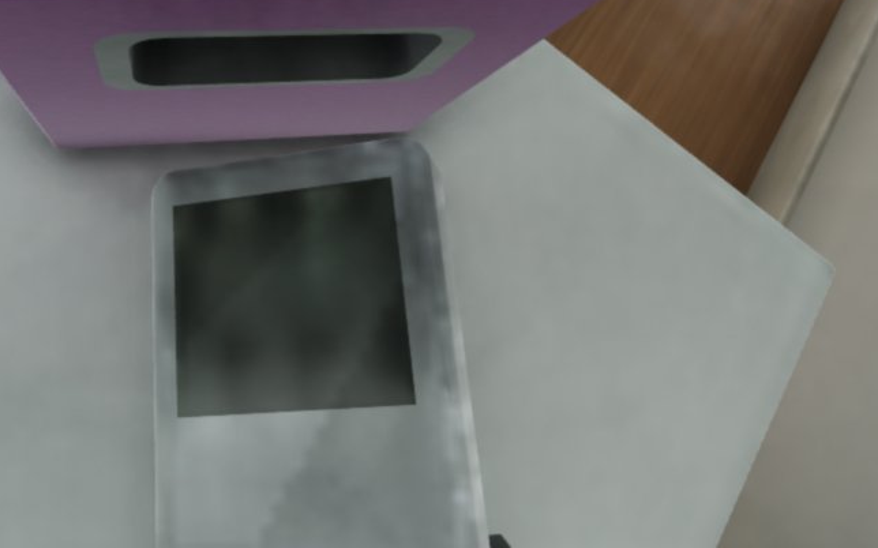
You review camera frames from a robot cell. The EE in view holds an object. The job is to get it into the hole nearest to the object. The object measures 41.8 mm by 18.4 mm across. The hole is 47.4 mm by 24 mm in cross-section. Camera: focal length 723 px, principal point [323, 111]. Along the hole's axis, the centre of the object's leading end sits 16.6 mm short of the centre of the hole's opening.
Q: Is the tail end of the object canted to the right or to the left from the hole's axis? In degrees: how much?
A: 1° left
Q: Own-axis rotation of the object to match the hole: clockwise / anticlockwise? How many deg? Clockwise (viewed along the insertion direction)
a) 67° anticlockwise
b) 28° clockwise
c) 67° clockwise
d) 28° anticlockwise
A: b
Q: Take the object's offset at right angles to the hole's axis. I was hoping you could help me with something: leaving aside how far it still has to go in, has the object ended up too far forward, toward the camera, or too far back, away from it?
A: forward
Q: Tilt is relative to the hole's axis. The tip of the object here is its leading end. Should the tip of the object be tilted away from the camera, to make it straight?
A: No
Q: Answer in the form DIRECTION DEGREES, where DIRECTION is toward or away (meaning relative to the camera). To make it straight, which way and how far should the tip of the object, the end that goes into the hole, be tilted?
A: toward 4
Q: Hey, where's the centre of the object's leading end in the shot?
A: [295, 161]
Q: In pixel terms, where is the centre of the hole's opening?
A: [285, 61]
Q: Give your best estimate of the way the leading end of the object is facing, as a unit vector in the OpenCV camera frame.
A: [-0.08, -0.95, 0.29]
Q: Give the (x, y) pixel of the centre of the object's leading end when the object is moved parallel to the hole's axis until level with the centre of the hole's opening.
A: [286, 57]
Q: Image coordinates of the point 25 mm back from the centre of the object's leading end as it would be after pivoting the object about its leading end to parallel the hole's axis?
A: [310, 333]
